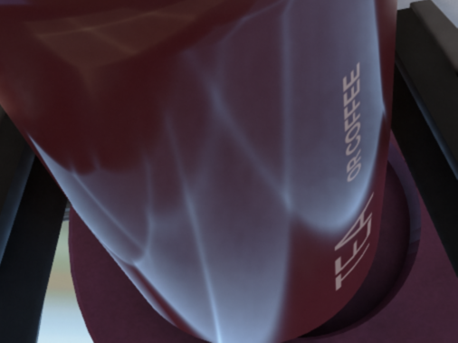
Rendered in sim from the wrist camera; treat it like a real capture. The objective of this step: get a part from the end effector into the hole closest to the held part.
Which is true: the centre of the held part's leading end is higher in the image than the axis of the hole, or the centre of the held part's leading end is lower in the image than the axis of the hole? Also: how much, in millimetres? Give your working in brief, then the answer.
Leading end at [246, 211], hole at [294, 210]
Gap along the axis ≈ 16.5 mm
Pushed straight in, it lands at [248, 220]
Its miss has a component of 9.5 px down in the image
Scale that way ≈ 2.73 px/mm
Offset = 9.5 / 2.73 = 3.5 mm
Answer: Lower, 3.5 mm
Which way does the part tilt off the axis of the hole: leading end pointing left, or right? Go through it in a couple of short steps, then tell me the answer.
Leading end at [246, 211]
50 mm back along its center line: [221, 127]
If it were straight, that would be at [235, 168]
The difference has a component of 14.3 px left
At about 4.36 px/mm, that's 14.3 / 4.36 = 3.3 mm
Its rear end leans asin(3.3 / 50) = 4° that way, so its leading end points right
Answer: Right
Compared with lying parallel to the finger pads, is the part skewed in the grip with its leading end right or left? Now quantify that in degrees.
0°
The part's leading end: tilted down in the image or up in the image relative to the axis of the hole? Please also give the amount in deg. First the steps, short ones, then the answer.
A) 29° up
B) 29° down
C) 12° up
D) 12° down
Leading end at [246, 211]
50 mm back along its center line: [221, 127]
If it were straight, that would be at [235, 168]
The difference has a component of 43.0 px up in the image
At about 4.13 px/mm, that's 43.0 / 4.13 = 10.4 mm
Its rear end leans asin(10.4 / 50) = 12° that way, so its leading end points down in the image
Answer: D
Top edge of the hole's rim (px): [289, 98]
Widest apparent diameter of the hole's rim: 249 px
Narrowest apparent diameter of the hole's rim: 240 px
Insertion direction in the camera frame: [0.09, 0.28, 0.95]
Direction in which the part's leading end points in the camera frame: [0.15, 0.47, 0.87]
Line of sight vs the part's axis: 24°
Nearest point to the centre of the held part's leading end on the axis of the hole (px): [296, 200]
